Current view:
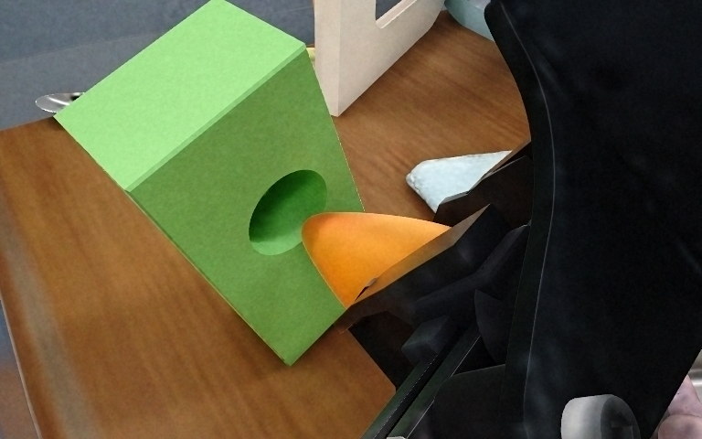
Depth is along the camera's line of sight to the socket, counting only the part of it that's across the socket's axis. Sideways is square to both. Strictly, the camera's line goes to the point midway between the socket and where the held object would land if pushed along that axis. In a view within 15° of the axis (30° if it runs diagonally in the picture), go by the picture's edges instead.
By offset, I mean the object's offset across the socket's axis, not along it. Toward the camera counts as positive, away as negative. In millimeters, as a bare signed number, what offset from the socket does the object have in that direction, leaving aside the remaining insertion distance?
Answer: -3

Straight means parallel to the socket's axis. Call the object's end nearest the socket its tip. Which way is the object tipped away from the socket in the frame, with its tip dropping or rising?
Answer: dropping
